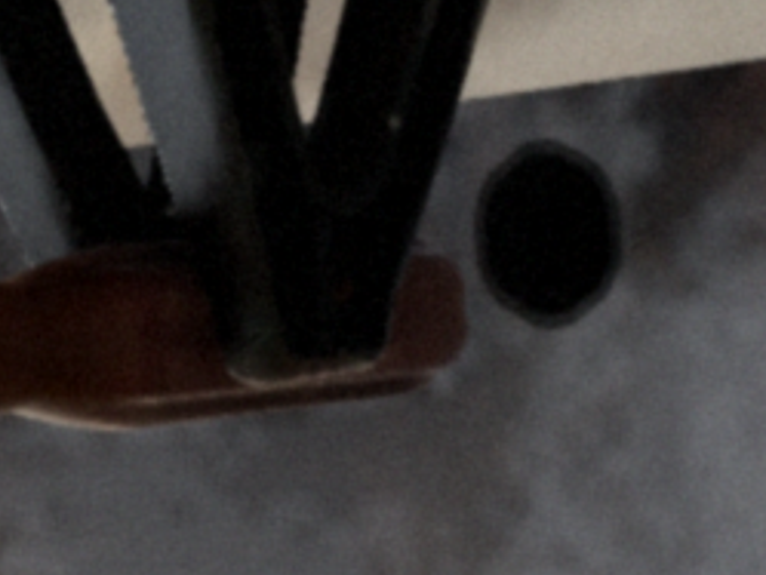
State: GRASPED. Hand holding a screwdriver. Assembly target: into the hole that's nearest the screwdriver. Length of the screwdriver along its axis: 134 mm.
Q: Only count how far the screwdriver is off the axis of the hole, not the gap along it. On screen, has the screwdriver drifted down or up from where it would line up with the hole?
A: Down
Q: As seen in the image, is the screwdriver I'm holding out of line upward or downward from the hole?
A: downward
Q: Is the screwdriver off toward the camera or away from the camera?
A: away from the camera
